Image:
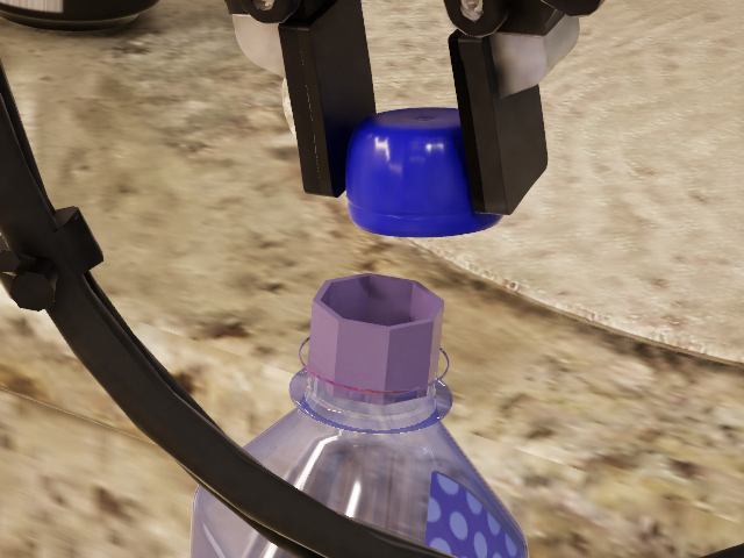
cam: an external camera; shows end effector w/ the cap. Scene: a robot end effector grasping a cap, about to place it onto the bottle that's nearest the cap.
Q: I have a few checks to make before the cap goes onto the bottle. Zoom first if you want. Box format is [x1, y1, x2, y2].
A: [240, 90, 620, 470]
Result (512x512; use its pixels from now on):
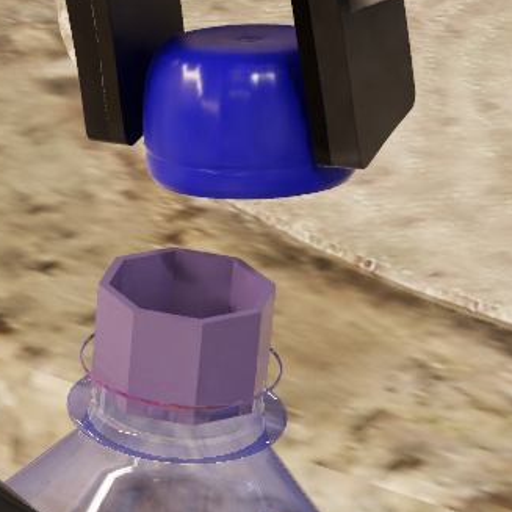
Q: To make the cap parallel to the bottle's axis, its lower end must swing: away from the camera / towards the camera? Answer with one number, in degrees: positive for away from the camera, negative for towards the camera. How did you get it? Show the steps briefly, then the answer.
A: If it were straight, the cap would be seen about 67° from end-on
It's seen about 76° from end-on
Its rear end leans 76 - 67 = 9° away from the camera, so its lower end points towards the camera
Answer: 9
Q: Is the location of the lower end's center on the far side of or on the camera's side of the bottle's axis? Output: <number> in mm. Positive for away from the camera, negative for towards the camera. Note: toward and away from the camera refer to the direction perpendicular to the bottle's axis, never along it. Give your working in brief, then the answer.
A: Lower end at [253, 175], bottle at [188, 284]
Gap along the axis ≈ 15.9 mm
Pushed straight on, it lands at [243, 273]
Its miss has a component of 16.1 px away from the camera
Scale that way ≈ 2.8 px/mm
Offset = 16.1 / 2.8 = 5.8 mm
Answer: 5.8
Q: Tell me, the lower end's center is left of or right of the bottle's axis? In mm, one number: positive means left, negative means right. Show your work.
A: Lower end at [253, 175], bottle at [188, 284]
Gap along the axis ≈ 15.9 mm
Pushed straight on, it lands at [243, 273]
Its miss has a component of 54.7 px right
Scale that way ≈ 6.72 px/mm
Offset = 54.7 / 6.72 = 8.1 mm
Answer: -8.1
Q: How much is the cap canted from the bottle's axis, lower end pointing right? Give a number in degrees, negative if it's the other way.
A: 7
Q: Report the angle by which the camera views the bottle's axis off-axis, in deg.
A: 65°
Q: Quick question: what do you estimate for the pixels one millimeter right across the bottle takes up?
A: 6.8
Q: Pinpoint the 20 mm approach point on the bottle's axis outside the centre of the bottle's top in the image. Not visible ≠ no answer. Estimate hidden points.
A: [198, 159]
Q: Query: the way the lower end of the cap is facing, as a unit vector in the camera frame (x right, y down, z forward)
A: [0.03, 0.97, 0.26]
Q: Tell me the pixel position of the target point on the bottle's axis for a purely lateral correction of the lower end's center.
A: [196, 185]
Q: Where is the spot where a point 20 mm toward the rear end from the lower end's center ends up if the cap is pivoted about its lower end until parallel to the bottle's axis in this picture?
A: [265, 48]
